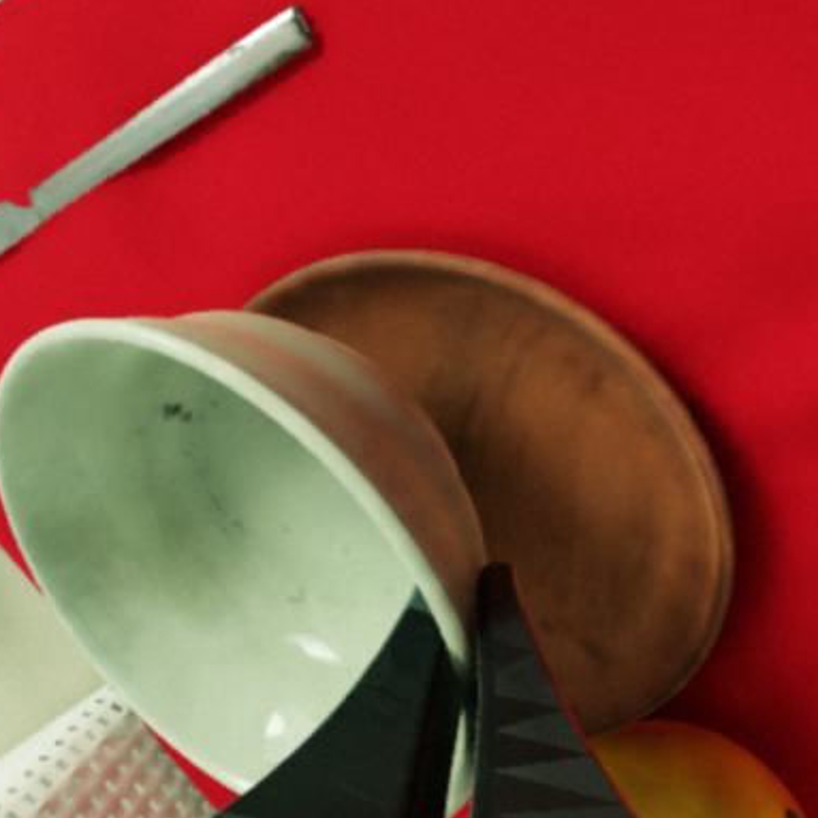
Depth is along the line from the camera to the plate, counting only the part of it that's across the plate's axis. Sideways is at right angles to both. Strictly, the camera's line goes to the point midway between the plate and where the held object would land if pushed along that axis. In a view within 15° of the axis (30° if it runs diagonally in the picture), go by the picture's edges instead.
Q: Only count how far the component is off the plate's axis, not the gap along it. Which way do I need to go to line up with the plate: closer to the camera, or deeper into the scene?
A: Deeper into the scene.

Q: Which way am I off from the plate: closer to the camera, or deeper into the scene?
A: Closer to the camera.

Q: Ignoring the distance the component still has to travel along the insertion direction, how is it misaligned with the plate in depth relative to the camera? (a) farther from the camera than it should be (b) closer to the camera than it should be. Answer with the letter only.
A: b

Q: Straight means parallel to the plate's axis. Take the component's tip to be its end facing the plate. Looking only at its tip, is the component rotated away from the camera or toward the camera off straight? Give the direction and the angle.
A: Toward the camera, 9°

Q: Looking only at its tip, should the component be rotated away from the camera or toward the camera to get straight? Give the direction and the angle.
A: Away from the camera, 9°

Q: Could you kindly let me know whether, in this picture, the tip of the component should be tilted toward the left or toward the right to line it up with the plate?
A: The tip should be tilted toward the left.

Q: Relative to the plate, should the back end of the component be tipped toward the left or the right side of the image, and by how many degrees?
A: Toward the right side, 4 degrees

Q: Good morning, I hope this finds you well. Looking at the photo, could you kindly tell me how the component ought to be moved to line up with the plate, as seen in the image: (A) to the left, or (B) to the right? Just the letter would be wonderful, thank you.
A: B
